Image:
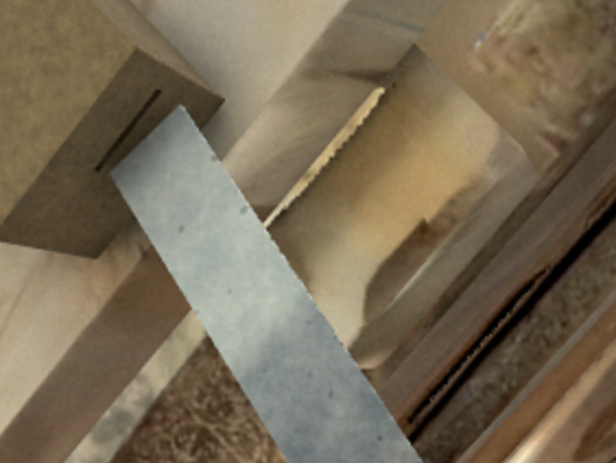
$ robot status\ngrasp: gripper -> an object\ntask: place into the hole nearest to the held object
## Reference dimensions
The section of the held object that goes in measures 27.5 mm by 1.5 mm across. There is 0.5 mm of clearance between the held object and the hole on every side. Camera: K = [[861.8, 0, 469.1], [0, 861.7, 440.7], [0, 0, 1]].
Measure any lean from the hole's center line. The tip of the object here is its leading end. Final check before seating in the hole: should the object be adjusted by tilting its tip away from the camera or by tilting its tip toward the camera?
It should be adjusted by tilting its tip 11° toward the camera.

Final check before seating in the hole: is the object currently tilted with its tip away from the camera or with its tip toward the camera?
It is tilted with its tip 11° away from the camera.

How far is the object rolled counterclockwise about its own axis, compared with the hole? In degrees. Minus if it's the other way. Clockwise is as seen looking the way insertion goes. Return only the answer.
-3

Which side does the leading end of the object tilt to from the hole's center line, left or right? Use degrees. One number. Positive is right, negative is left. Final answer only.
9

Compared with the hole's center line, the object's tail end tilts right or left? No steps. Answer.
left

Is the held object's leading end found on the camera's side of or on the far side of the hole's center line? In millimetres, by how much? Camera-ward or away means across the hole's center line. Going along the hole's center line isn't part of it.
4 mm to the far side

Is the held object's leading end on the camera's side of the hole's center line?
no

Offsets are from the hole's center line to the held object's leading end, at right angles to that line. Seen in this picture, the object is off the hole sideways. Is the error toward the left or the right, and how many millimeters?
Toward the right, 2 mm

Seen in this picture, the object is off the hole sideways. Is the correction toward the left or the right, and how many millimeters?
Toward the left, 2 mm

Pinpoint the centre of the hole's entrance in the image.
[127, 131]

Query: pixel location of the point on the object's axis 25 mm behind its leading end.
[188, 205]

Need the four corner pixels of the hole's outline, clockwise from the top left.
[156, 88], [162, 91], [98, 172], [92, 170]

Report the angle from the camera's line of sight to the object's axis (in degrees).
47

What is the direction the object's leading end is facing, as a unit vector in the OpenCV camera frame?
[-0.55, -0.79, 0.28]

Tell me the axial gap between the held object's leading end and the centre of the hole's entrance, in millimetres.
3

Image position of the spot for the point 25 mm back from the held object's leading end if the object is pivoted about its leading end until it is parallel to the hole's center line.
[206, 204]

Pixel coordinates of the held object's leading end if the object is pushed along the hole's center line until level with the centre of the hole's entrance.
[138, 132]
